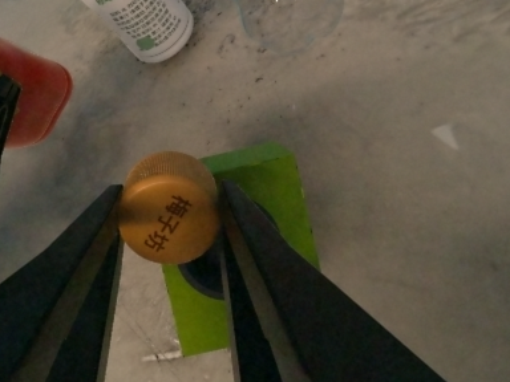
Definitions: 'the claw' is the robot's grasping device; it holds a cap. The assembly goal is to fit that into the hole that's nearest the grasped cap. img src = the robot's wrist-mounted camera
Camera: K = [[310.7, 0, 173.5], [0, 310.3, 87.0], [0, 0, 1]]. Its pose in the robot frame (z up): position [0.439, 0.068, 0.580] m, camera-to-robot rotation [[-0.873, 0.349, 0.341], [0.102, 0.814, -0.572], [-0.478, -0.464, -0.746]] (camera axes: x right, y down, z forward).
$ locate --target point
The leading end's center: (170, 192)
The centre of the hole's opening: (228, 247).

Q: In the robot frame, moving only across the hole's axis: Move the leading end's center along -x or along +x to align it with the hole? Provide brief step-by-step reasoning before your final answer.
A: Move right ≈ 16.4 mm, along [-0.92, -0.02, -0.39]
Move farther from the camera ≈ 25.3 mm, along [0.21, 0.81, -0.55]
x: 16.4 × -0.92 + 25.3 × 0.21 = -9.8 mm
Answer: -x
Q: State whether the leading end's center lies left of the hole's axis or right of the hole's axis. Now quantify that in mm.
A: left, 16.4 mm
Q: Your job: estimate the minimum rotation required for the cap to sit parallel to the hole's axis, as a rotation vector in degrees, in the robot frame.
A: [11, -2, 6]
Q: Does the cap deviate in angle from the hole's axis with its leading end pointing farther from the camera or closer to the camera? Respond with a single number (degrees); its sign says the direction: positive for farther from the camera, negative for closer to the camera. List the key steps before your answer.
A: Leading end at (170, 192)
10 mm back along its center line: (169, 212)
If it were straight, that would be at (169, 205)
The difference has a component of 7.5 px farther from the camera
At about 3.35 px/mm, that's 7.5 / 3.35 = 2.2 mm
Its back end leans asin(2.2 / 10) = 13° that way, so its leading end points closer to the camera
Answer: -13
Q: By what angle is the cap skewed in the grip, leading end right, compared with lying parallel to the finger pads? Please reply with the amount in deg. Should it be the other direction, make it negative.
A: 0
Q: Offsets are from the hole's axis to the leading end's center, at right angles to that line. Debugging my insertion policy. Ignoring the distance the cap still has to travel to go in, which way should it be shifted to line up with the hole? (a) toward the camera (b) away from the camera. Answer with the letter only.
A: b
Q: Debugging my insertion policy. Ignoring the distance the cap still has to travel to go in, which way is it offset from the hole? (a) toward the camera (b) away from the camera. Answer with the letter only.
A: a
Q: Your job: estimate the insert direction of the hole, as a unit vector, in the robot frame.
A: [0.32, -0.59, -0.74]
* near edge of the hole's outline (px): (220, 202)
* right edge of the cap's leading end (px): (216, 186)
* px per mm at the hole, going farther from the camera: 2.8
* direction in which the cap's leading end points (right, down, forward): [0.02, -0.25, 0.97]
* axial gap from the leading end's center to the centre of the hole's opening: 7.7 mm
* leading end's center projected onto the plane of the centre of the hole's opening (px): (170, 184)
